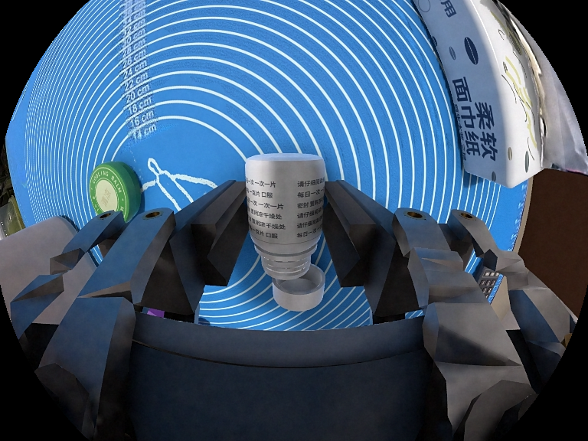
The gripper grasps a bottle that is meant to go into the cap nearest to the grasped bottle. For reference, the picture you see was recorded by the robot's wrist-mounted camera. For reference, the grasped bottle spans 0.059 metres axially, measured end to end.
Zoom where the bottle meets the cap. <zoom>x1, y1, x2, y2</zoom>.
<zoom>180, 130, 400, 350</zoom>
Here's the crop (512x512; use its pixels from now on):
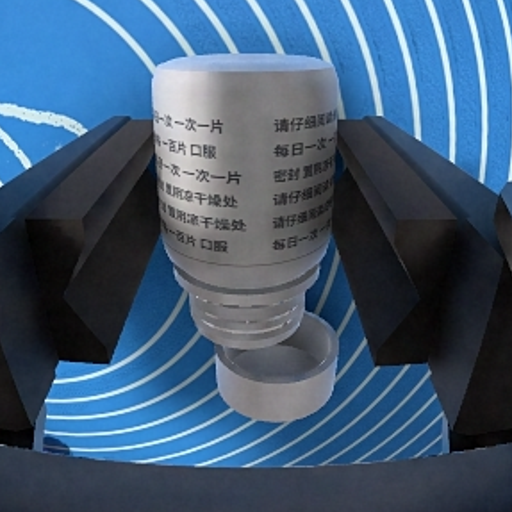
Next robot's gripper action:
Shift the bottle 7 mm right and 4 mm to the far side. Then push it straight in.
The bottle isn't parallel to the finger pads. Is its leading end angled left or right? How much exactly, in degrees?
0°
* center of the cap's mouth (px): (276, 339)
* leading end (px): (247, 317)
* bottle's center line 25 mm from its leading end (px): (246, 219)
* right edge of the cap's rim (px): (330, 339)
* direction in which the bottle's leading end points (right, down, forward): [-0.01, 0.93, 0.38]
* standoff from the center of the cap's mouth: 10 mm
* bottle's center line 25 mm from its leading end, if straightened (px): (246, 220)
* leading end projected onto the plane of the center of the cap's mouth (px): (248, 349)
